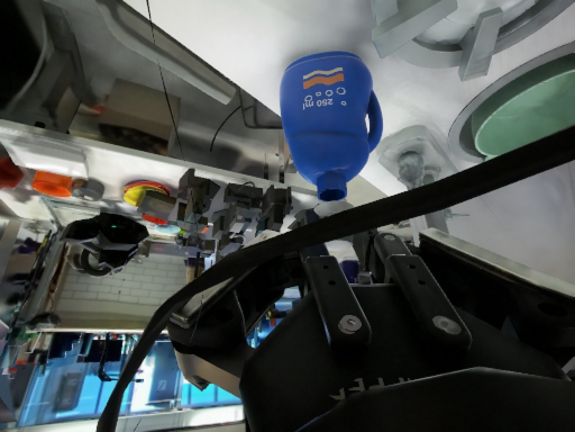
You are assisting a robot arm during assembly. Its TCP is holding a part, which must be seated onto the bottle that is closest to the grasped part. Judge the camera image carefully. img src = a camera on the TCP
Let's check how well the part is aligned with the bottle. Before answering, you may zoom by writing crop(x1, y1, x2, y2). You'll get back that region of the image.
crop(280, 150, 400, 270)
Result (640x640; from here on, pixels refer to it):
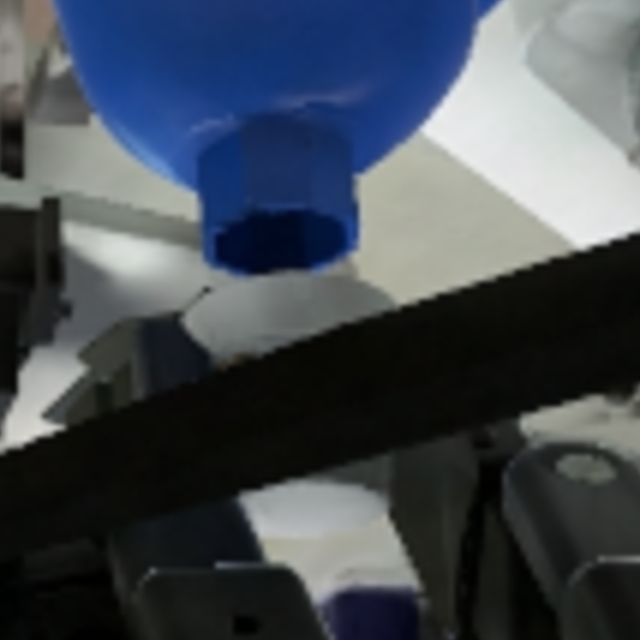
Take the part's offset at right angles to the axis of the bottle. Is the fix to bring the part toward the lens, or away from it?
Away from the lens, 3.9 mm.
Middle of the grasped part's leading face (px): [289, 318]
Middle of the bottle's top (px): [280, 243]
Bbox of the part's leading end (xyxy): [181, 267, 399, 363]
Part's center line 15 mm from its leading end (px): [299, 440]
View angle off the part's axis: 65°
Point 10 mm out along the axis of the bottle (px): [287, 317]
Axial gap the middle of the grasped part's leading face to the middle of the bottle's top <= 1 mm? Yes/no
No
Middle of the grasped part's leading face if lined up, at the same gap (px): [289, 333]
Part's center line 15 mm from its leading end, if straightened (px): [301, 440]
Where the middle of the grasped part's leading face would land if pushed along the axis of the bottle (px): [280, 227]
